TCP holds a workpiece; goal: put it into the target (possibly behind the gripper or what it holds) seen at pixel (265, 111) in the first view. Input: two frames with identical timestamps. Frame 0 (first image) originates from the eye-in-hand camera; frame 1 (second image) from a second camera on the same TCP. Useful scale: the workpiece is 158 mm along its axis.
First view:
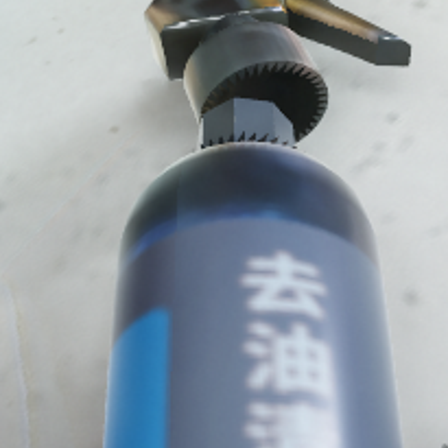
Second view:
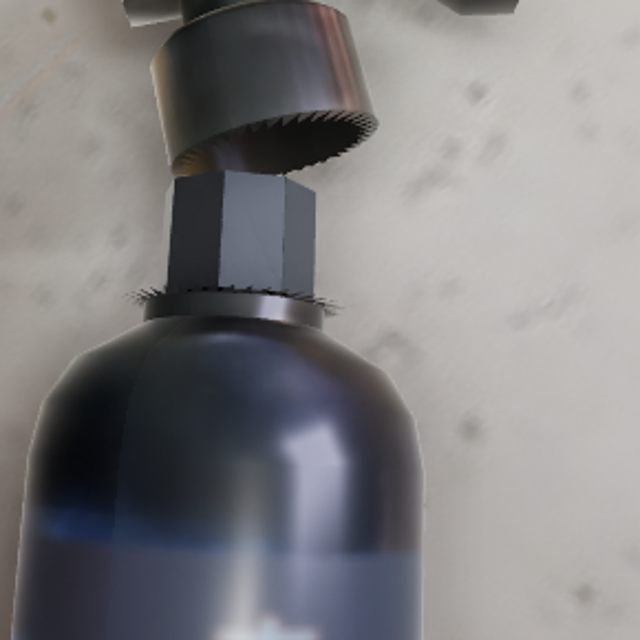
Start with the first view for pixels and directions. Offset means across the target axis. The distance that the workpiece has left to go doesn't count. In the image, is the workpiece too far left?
Yes
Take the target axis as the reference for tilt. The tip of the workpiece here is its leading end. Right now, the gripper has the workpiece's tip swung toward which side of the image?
Right
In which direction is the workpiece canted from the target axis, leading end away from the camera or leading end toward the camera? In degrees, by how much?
7° away
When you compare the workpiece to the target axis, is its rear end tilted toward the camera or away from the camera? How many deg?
7° toward
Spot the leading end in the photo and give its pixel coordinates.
(244, 132)
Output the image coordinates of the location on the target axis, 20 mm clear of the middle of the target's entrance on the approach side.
(292, 172)
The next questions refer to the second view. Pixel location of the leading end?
(240, 194)
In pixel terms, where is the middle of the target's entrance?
(275, 151)
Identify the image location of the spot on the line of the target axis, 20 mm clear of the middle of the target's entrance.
(308, 287)
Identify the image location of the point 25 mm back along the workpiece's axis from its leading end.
(230, 371)
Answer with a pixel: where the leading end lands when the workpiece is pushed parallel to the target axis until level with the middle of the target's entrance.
(232, 160)
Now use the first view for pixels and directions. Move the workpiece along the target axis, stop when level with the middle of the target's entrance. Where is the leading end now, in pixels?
(238, 117)
